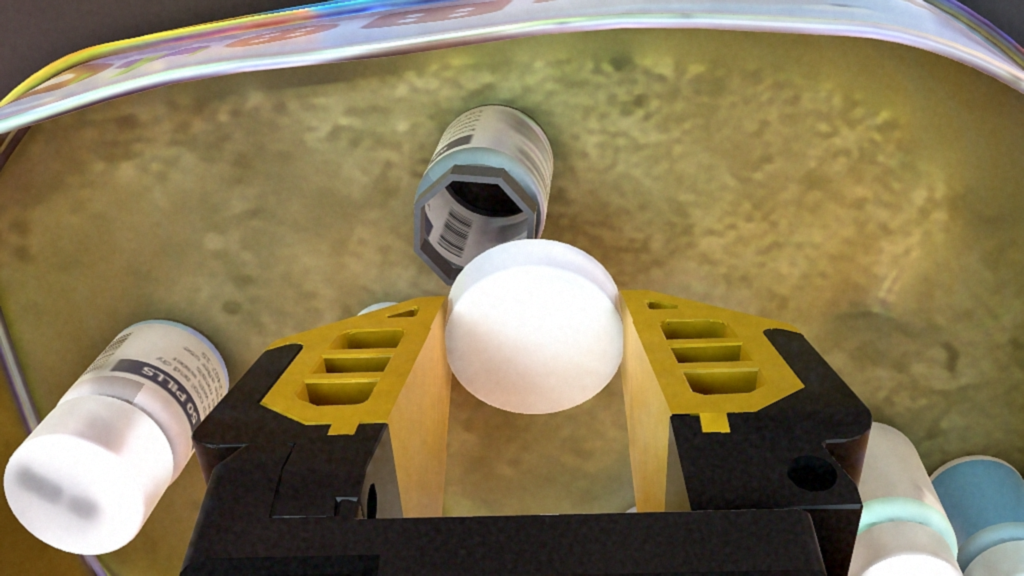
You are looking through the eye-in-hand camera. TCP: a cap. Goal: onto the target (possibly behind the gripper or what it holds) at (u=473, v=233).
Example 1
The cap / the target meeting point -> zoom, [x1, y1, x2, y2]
[300, 70, 760, 530]
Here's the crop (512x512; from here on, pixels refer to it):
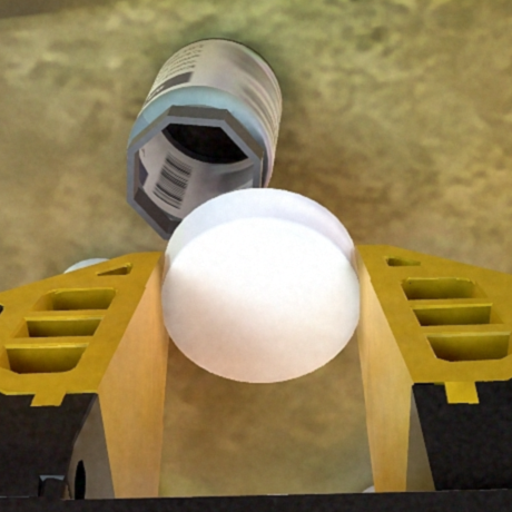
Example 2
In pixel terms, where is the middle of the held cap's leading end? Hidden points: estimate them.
(260, 270)
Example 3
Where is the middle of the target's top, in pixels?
(193, 181)
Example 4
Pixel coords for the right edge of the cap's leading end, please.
(354, 285)
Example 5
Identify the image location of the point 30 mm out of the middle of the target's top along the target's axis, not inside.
(172, 247)
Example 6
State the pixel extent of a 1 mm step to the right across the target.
5.2
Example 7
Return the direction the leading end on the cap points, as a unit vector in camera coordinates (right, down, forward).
[0.01, -0.55, 0.84]
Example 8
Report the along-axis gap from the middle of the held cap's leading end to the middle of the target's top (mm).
30
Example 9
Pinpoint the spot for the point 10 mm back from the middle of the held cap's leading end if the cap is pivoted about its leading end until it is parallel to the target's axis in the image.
(256, 296)
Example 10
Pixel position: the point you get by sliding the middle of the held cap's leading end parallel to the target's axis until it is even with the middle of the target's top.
(270, 202)
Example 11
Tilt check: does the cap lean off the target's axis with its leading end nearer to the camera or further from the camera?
nearer
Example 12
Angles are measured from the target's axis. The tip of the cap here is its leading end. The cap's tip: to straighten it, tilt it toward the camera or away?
Away, by 7°.
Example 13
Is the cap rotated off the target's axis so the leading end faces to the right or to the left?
left
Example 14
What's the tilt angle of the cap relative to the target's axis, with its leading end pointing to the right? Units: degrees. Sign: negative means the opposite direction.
-6
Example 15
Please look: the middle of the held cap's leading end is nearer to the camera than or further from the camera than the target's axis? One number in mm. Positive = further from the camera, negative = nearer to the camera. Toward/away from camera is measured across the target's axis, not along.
1
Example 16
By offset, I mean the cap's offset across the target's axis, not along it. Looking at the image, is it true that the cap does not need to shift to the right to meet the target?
Yes
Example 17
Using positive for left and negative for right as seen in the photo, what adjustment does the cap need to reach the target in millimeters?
+15 mm
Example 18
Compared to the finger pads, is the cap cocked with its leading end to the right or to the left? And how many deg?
0°
